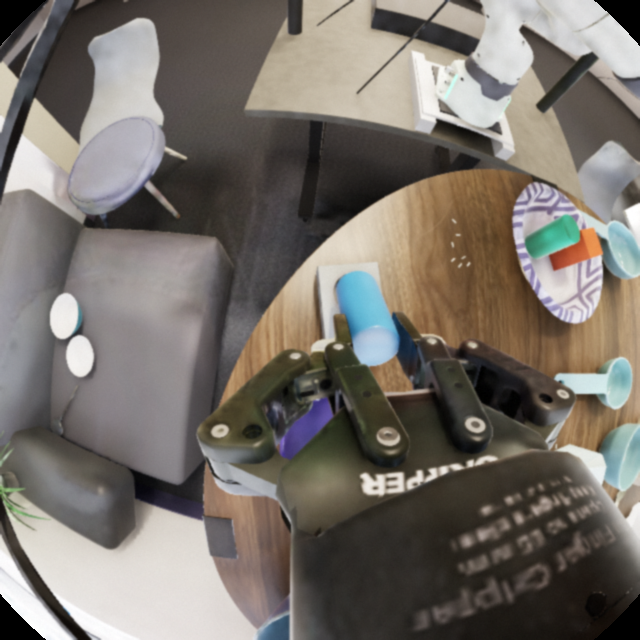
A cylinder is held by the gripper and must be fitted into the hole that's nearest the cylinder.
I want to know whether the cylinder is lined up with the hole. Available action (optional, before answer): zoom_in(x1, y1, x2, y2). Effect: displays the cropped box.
zoom_in(260, 170, 450, 360)
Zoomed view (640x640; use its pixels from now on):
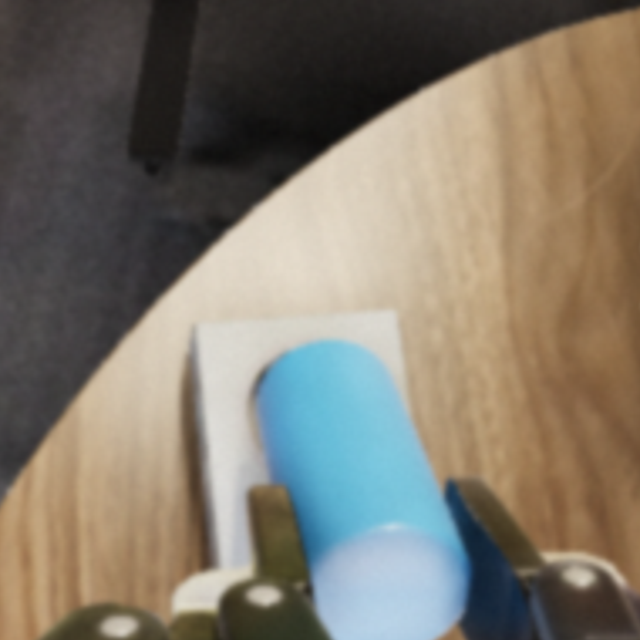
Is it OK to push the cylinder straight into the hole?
No. Tilt the cylinder's tail end 43.2° toward the top of the picture, pivoting on its lower end. Then push it straight in.
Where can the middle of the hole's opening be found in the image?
(314, 412)
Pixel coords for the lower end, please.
(325, 400)
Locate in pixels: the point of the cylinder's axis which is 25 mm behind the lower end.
(347, 470)
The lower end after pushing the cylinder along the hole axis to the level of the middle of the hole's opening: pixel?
(313, 414)
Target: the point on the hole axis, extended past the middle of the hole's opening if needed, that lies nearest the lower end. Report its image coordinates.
(326, 398)
